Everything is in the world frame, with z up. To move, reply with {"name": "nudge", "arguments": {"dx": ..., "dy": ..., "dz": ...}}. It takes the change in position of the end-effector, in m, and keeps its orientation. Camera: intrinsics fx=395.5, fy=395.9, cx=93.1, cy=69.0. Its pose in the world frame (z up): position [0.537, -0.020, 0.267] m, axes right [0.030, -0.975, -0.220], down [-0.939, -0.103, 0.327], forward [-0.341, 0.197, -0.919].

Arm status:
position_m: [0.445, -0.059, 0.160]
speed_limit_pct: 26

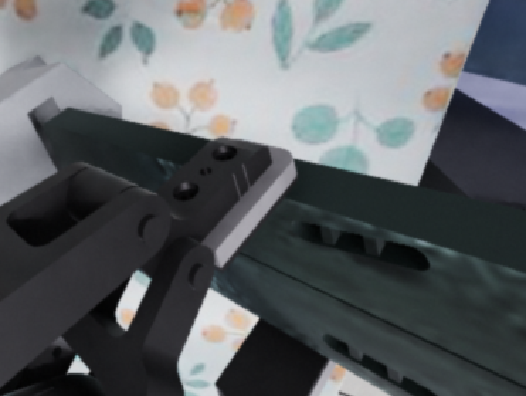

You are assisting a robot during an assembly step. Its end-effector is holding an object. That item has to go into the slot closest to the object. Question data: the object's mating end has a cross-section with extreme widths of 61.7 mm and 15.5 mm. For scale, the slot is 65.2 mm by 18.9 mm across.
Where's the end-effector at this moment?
[0.445, -0.059, 0.160]

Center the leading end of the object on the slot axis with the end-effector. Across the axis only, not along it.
{"name": "nudge", "arguments": {"dx": 0.003, "dy": 0.001, "dz": 0.000}}
